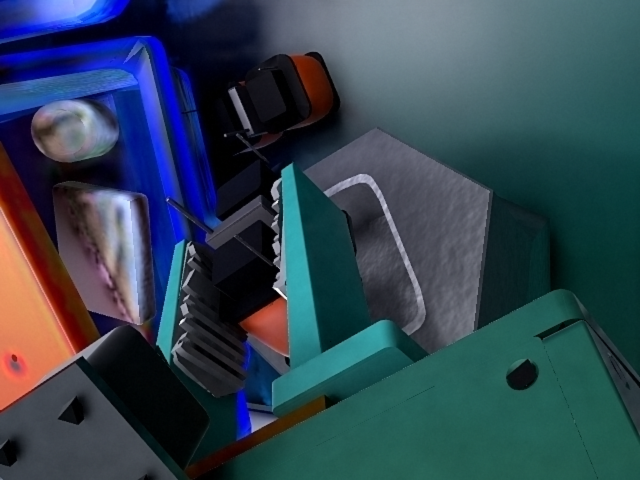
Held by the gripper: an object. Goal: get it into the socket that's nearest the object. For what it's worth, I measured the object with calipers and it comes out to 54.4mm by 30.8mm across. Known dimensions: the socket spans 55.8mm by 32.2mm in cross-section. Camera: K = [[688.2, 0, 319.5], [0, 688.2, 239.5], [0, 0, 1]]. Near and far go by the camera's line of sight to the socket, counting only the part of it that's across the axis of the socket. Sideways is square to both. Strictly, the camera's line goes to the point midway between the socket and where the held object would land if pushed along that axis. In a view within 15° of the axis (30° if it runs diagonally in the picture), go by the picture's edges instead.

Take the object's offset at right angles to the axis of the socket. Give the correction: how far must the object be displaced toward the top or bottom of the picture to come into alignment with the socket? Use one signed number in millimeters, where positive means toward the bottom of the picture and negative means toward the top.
-11.3 mm

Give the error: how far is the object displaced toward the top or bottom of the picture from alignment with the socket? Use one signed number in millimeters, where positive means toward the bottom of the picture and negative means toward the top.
+11.3 mm

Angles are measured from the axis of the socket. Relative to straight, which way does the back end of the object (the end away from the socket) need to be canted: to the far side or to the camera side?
Camera side

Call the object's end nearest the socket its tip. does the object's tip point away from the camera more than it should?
no

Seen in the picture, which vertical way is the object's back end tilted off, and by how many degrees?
Up, 7.6°

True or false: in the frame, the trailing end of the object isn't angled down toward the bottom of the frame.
True
